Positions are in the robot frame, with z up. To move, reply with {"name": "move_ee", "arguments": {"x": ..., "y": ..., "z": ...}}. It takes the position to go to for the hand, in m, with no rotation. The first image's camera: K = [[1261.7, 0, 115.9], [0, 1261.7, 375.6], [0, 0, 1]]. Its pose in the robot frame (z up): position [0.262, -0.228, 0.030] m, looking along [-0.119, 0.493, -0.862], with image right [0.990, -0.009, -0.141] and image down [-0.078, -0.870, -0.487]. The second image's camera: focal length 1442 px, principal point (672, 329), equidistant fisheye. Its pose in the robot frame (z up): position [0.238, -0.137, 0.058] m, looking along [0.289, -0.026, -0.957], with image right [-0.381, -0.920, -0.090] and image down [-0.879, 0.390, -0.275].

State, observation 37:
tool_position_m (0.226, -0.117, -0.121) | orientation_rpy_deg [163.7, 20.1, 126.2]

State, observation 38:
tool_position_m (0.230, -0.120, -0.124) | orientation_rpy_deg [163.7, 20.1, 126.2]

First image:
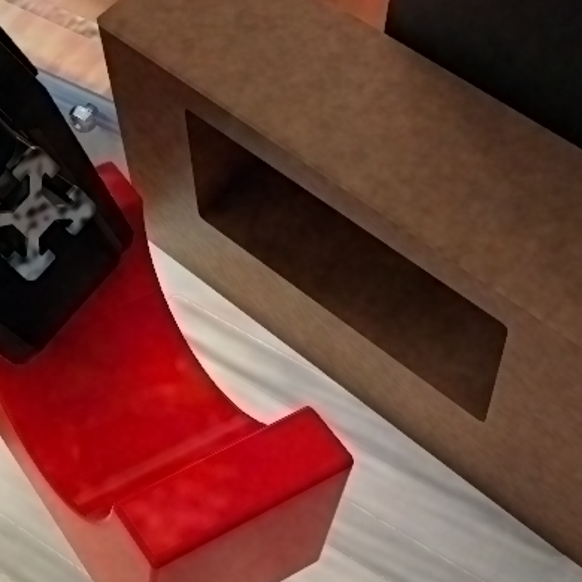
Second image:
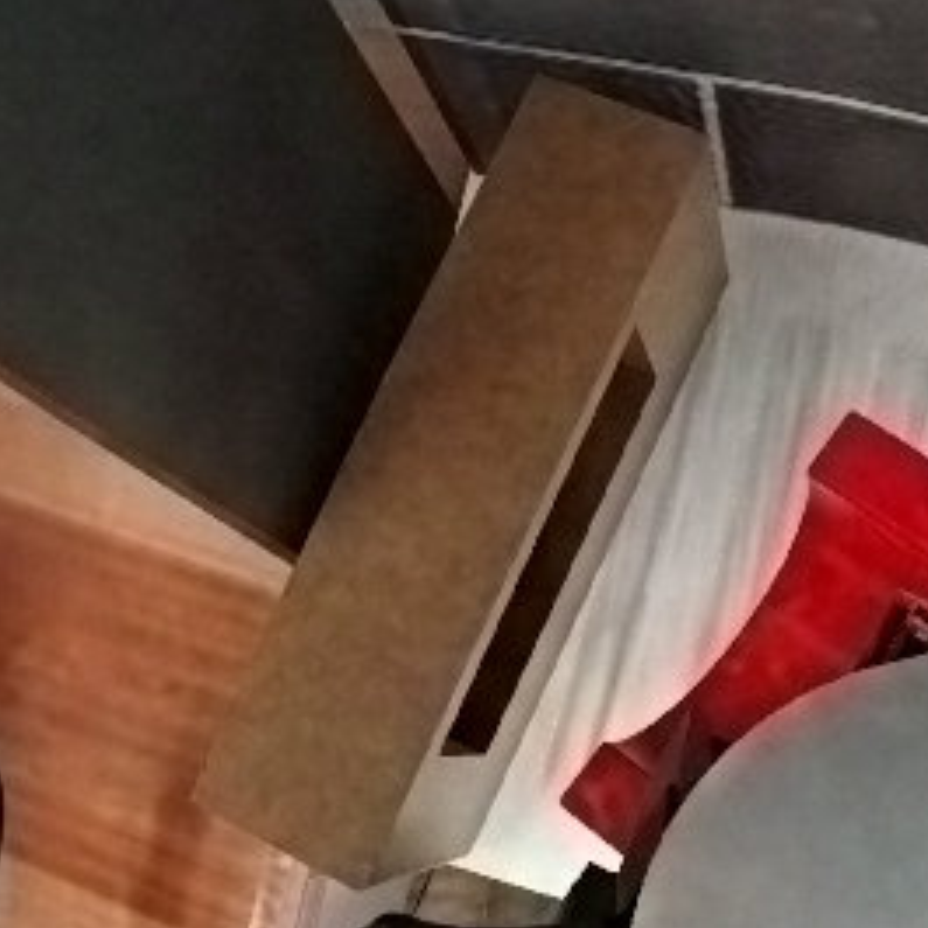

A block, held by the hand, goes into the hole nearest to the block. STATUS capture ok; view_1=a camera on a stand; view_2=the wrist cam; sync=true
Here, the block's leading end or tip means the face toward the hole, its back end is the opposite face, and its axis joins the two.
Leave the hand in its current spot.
{"name": "move_ee", "arguments": {"x": 0.230, "y": -0.120, "z": -0.124}}
